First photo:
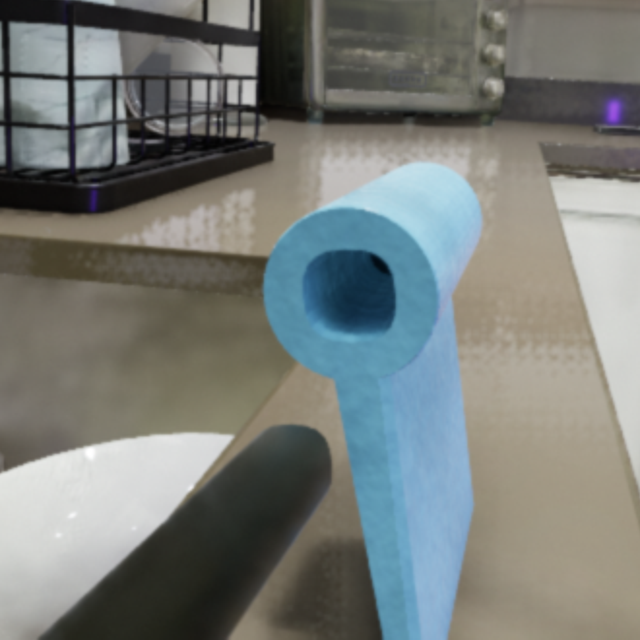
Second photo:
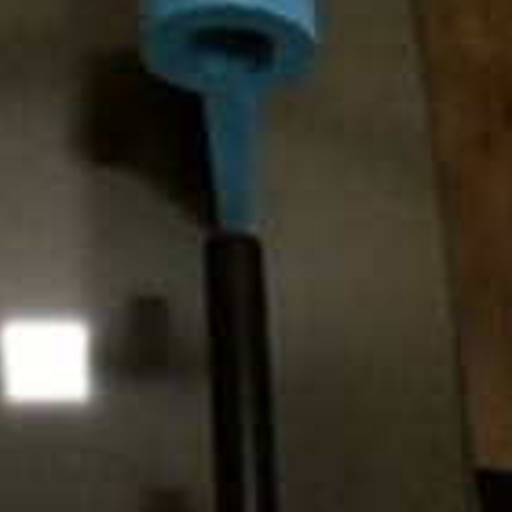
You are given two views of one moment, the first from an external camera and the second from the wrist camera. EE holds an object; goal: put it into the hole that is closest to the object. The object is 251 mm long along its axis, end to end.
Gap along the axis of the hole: 26.2 mm
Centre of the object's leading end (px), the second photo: [232, 242]
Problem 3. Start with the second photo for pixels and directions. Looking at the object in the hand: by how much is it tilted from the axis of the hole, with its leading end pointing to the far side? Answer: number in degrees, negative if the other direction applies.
5.9
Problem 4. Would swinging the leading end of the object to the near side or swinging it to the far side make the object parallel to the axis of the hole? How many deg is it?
5.9° to the near side
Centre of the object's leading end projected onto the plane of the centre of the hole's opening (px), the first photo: [358, 370]
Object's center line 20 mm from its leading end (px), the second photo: [239, 367]
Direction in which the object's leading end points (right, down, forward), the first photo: [0.15, -0.05, 0.99]
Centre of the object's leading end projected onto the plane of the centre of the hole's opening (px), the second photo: [227, 89]
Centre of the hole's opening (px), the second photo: [227, 52]
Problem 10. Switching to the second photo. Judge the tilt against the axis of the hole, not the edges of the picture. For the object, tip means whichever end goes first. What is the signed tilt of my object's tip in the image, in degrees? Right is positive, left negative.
-1.8°
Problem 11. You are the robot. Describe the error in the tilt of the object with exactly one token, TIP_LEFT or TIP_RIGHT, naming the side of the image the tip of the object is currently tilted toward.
TIP_LEFT
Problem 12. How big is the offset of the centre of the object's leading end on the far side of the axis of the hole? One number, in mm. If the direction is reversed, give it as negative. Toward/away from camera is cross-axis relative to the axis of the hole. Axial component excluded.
9.7
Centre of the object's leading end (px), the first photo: [296, 460]
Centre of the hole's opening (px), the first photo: [348, 296]
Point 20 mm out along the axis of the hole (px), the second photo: [232, 169]
